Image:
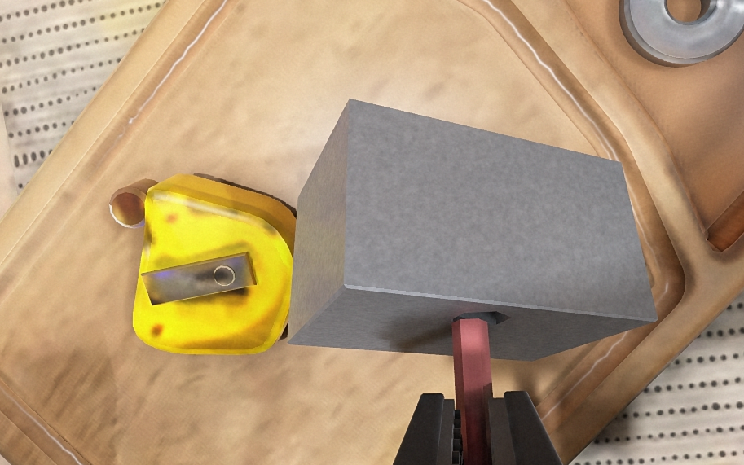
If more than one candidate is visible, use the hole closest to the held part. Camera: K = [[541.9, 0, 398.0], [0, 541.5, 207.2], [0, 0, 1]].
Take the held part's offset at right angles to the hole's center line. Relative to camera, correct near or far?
Near

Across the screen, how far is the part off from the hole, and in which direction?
2.5 mm to the left

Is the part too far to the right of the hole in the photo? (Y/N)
N

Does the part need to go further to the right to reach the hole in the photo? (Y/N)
Y
